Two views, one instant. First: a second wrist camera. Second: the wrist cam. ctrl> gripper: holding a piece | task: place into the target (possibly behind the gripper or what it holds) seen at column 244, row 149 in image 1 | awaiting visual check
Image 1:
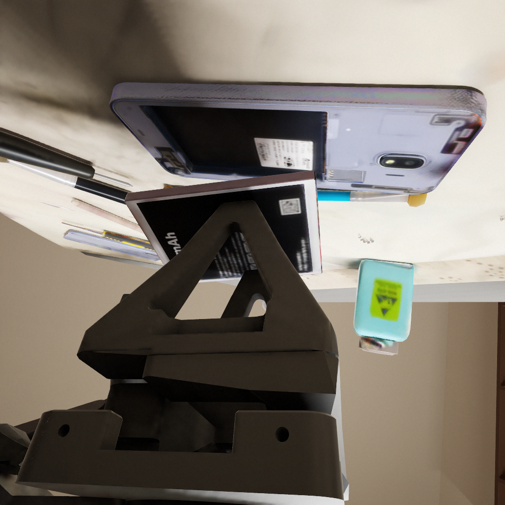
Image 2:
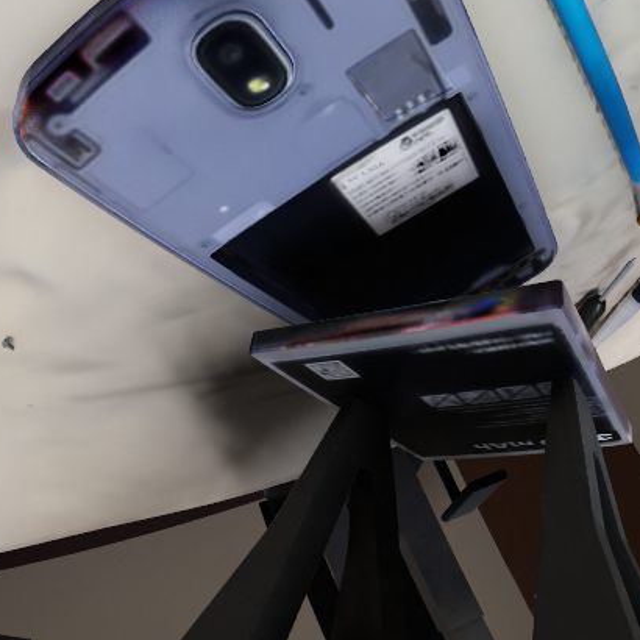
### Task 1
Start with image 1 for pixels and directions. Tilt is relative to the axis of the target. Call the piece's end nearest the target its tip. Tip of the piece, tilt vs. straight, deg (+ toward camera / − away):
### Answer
-28°

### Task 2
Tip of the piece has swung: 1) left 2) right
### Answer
1

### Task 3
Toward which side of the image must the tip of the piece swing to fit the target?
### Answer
Right

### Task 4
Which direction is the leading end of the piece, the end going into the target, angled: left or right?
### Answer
left

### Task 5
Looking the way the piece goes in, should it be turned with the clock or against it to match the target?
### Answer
With it

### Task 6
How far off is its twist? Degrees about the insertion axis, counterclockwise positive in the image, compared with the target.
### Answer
+3

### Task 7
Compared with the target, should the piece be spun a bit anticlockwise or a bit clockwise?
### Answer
clockwise

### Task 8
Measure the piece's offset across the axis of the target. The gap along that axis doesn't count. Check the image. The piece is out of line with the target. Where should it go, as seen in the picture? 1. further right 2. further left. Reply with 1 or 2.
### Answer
2
